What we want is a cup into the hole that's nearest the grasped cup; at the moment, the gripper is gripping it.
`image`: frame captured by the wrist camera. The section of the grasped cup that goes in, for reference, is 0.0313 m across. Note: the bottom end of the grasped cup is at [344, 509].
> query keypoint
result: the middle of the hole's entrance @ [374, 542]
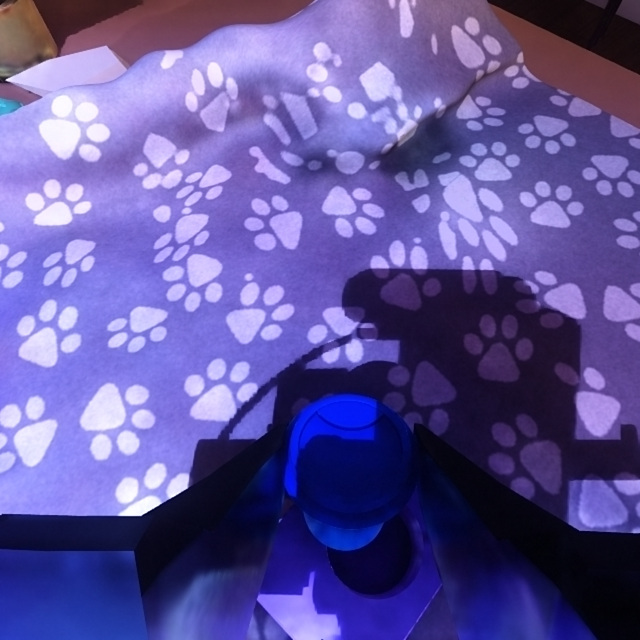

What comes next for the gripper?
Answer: Tilt the cup's back end 15 degrees toward the bottom of the picture, pivoting on its leading end. Move the cup 10.1 mm right and 9.9 mm toward the bottom of the picture. Then push it straight in.
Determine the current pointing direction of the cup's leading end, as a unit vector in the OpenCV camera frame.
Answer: [0.00, 0.68, 0.73]
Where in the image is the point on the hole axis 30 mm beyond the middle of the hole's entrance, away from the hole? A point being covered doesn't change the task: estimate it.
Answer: [383, 537]
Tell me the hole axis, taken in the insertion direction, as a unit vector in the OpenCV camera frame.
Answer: [0.02, 0.47, 0.88]
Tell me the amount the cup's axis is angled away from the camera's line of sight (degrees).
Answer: 21 degrees
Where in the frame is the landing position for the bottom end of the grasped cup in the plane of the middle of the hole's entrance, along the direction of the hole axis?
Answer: [343, 510]
